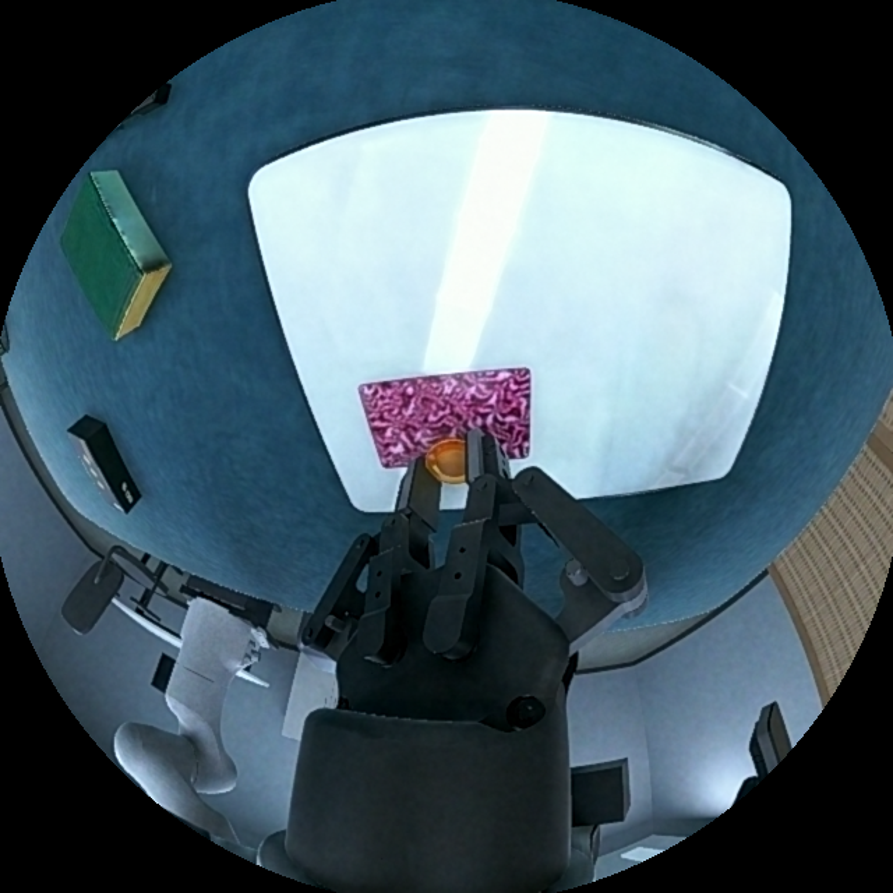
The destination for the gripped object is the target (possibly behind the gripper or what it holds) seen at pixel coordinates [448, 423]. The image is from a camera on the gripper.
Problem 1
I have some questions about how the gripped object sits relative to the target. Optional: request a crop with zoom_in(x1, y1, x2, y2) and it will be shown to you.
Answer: zoom_in(300, 250, 600, 550)
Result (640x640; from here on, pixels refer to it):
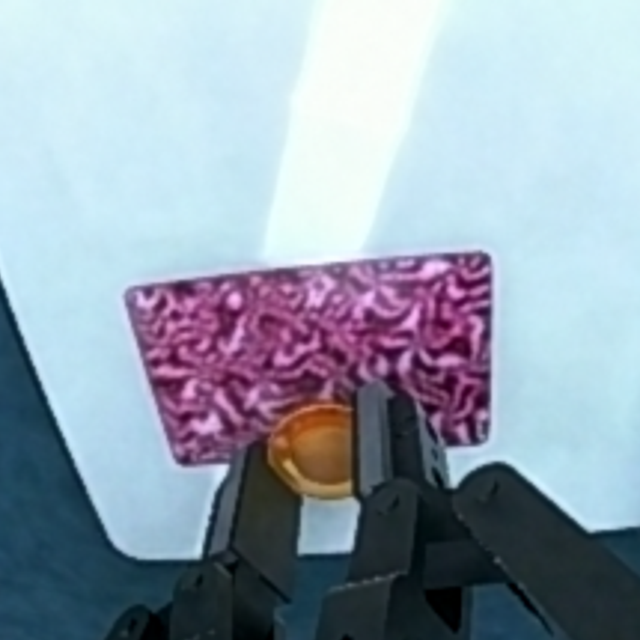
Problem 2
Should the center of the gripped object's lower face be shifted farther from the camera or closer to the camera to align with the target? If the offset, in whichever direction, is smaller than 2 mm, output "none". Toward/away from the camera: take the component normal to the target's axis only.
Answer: closer
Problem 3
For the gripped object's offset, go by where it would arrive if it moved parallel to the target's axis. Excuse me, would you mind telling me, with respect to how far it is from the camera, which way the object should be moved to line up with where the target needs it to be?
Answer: Nearer the camera
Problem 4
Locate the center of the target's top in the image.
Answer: (316, 370)
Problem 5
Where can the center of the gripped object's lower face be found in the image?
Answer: (329, 444)
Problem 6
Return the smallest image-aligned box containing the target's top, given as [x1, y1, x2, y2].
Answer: [119, 250, 493, 467]
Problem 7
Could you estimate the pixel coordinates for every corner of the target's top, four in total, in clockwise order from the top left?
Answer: (119, 288), (493, 250), (489, 445), (176, 467)
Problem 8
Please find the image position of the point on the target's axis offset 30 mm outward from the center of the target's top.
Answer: (310, 447)
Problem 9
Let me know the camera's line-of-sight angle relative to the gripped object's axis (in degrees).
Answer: 40
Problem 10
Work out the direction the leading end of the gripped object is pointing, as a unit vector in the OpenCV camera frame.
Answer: [0.05, -0.62, 0.78]
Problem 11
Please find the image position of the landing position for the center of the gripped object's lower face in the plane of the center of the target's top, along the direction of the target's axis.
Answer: (330, 417)
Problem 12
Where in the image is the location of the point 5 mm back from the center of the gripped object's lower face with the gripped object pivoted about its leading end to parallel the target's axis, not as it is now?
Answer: (329, 457)
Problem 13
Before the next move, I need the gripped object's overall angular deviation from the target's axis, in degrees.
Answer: 1
